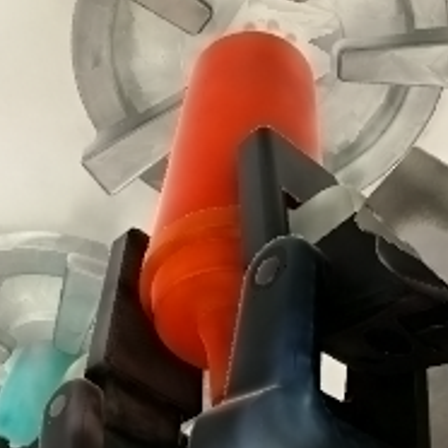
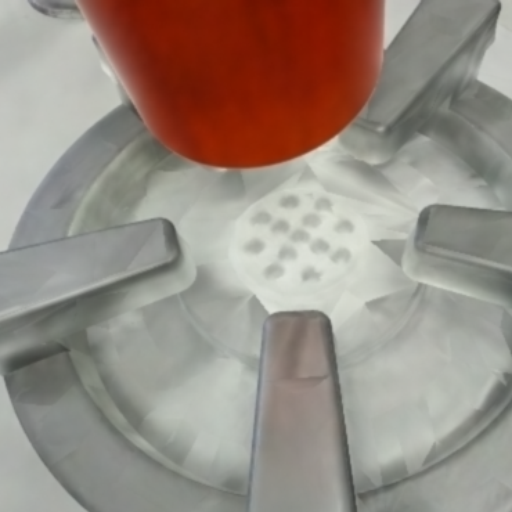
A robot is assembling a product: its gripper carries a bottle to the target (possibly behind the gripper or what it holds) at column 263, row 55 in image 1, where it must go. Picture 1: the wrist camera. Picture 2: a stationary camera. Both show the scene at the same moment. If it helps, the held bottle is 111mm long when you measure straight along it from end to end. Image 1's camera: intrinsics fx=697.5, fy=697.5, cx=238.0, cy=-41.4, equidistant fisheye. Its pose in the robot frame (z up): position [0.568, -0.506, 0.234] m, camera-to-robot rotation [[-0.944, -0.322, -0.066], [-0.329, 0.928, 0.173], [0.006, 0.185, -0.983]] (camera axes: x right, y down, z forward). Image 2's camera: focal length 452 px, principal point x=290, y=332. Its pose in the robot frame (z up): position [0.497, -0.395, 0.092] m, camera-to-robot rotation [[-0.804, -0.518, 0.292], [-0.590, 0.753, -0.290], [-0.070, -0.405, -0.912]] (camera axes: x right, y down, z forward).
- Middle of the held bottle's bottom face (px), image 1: x=251, y=86
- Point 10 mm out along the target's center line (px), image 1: x=264, y=65
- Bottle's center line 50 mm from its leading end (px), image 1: x=248, y=188
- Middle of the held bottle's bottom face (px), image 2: x=257, y=71
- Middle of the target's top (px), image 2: x=297, y=238
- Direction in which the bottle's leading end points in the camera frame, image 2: [0.14, 0.32, 0.94]
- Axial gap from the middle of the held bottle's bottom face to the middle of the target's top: 36 mm
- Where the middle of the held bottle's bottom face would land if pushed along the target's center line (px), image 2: x=279, y=224
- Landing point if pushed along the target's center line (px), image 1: x=249, y=48
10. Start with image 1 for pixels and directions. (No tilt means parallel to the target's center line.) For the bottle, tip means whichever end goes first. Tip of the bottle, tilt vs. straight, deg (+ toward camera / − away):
6°
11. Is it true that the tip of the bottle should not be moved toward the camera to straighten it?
Yes
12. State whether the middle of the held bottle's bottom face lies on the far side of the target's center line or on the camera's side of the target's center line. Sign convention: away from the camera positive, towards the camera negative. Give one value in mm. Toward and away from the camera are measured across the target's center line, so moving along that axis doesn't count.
-3
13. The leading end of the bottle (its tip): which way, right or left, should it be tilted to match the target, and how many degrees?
Left, 3°
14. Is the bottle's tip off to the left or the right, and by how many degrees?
The right, 3°
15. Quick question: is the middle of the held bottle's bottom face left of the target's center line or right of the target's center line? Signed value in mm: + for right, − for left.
-5
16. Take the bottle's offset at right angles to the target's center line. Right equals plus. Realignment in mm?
5 mm
